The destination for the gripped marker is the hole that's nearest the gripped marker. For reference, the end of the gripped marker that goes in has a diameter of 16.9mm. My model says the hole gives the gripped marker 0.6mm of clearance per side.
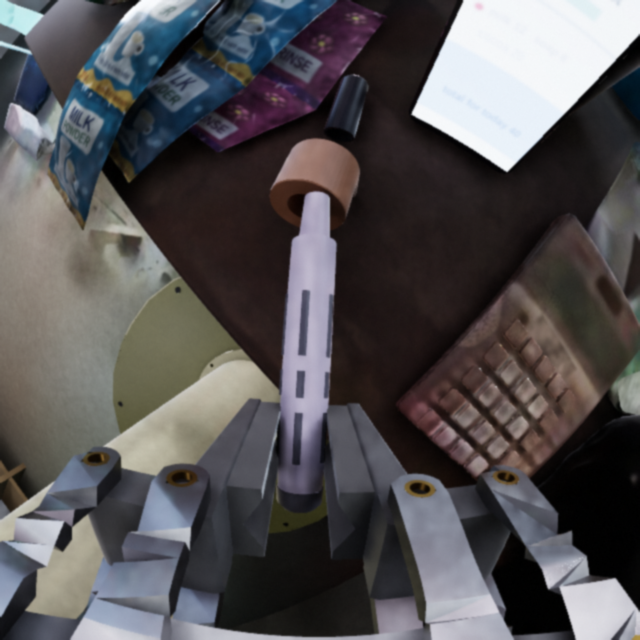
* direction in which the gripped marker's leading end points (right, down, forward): [0.06, -0.99, 0.15]
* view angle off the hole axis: 54.2°
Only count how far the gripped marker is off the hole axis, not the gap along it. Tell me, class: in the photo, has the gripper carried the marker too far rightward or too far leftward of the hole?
It has carried it too far rightward.
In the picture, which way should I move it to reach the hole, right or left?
left
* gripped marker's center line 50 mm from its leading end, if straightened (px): (275, 309)
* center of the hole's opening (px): (306, 207)
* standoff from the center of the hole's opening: 1.8 mm
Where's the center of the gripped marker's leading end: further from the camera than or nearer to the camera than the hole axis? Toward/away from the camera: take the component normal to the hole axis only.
nearer
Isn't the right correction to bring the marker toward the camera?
No
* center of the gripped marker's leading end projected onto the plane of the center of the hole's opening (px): (318, 194)
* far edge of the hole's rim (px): (302, 218)
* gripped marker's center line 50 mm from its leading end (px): (309, 320)
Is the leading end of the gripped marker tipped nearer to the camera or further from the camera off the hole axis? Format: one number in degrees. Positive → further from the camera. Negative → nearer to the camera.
-6.3
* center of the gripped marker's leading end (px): (317, 197)
